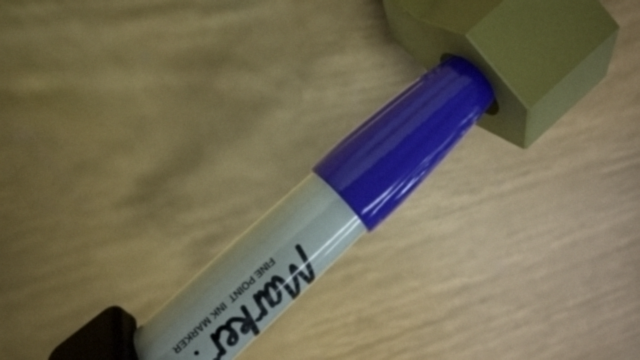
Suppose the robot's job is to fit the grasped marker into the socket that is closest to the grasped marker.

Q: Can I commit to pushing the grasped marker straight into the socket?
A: Not yet. Move the grasped marker 0.67 cm further from the camera. Then guide it straight in.
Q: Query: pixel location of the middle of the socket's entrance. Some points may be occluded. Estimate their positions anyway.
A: (468, 84)
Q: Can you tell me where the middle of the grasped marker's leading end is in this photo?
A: (471, 78)
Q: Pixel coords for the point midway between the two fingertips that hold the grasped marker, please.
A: (124, 359)
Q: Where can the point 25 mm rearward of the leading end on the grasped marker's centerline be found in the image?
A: (398, 146)
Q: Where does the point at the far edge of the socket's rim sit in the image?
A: (459, 93)
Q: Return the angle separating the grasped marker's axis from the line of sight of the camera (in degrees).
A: 69
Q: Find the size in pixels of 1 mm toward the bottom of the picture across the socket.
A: 3.9
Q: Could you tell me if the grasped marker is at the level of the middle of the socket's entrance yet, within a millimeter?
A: Yes
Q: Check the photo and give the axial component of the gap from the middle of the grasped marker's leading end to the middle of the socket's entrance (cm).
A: 0.08
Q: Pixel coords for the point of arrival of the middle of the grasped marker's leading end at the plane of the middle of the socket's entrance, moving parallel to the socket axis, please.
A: (474, 76)
